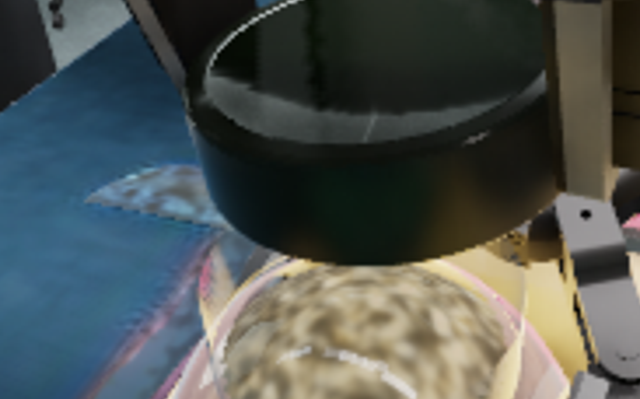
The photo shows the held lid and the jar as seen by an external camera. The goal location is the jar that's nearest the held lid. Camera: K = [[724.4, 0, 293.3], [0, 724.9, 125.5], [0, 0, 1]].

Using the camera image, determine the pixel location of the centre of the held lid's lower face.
[386, 137]

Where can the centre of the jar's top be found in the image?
[361, 312]

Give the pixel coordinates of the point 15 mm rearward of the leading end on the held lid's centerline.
[375, 63]

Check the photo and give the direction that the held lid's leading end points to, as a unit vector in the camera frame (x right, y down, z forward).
[0.19, 0.83, 0.53]

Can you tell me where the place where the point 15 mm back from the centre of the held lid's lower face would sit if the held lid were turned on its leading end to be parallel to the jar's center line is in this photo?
[384, 62]

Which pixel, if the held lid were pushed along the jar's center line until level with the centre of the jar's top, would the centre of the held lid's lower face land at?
[389, 281]

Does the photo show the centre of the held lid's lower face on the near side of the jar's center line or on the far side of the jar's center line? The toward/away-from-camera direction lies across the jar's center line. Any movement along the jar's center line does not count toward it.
far side

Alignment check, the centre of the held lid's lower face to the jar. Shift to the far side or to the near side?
near side

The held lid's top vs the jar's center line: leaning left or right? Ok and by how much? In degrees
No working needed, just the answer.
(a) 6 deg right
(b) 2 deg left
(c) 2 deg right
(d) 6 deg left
d

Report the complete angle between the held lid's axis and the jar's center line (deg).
6 deg
